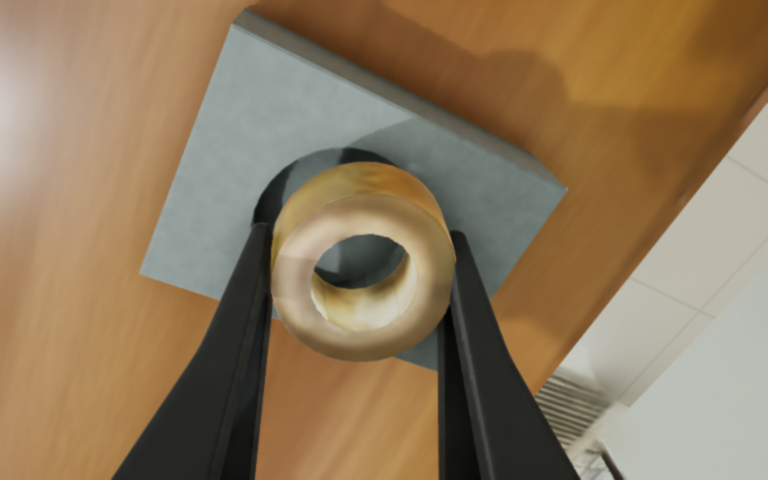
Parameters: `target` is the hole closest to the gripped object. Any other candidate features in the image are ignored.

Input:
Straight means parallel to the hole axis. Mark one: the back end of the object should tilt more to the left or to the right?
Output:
right
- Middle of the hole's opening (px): (335, 230)
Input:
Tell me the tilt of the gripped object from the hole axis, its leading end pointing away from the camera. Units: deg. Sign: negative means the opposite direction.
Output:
0.3
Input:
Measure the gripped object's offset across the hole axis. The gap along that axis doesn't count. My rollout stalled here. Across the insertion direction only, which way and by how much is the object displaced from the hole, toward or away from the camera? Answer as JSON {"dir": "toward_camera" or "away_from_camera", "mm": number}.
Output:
{"dir": "toward_camera", "mm": 2.3}
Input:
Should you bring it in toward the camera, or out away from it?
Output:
Out away from it
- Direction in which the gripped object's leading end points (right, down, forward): [-0.04, -0.49, 0.87]
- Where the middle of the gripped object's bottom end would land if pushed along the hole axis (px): (353, 221)
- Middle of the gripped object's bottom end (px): (356, 246)
